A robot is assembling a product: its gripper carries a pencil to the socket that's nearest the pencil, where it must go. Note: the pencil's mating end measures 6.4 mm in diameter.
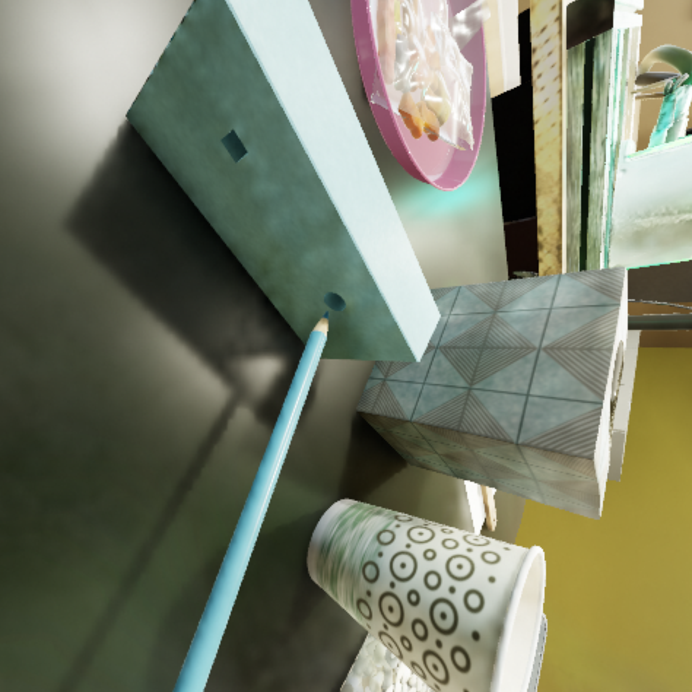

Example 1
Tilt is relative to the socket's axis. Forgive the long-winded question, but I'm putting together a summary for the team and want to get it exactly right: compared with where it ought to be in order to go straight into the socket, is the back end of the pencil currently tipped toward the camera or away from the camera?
Toward
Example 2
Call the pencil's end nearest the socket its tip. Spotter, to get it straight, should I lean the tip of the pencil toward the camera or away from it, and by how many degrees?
Toward the camera, 8°
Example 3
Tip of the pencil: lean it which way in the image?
Right
